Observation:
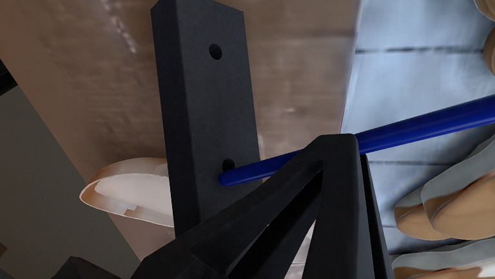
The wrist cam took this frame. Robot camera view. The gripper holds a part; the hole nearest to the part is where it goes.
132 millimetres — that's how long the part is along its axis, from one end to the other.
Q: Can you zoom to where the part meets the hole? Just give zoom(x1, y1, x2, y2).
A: zoom(180, 120, 280, 220)
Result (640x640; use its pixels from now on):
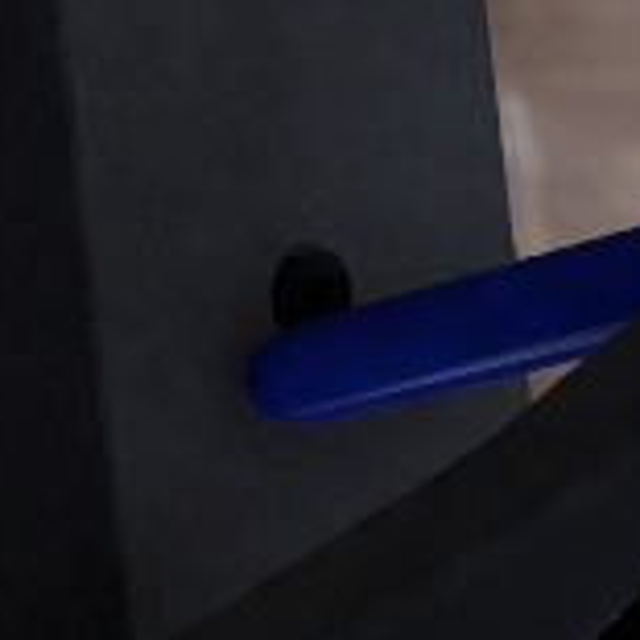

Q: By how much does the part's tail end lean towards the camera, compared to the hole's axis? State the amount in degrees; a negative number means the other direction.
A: -10

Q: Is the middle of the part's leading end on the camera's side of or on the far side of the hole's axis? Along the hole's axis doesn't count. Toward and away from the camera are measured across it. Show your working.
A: Leading end at [271, 382], hole at [312, 295]
Gap along the axis ≈ 3.2 mm
Pushed straight in, it lands at [246, 381]
Its miss has a component of 63.8 px towards the camera
Scale that way ≈ 9.64 px/mm
Offset = 63.8 / 9.64 = 6.6 mm
=> camera's side

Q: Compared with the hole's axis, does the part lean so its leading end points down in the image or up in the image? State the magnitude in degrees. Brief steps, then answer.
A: Leading end at [271, 382]
30 mm back along its center line: [591, 298]
If it were straight, that would be at [554, 394]
The difference has a component of 95.7 px up in the image
At about 15.0 px/mm, that's 95.7 / 15.0 = 6.4 mm
Its tail end leans asin(6.4 / 30) = 12° that way, so its leading end points down in the image
=> 12° down
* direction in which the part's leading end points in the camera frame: [-0.79, 0.28, 0.55]
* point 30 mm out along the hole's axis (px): [584, 290]
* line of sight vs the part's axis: 49°
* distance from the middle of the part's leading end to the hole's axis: 9.7 mm
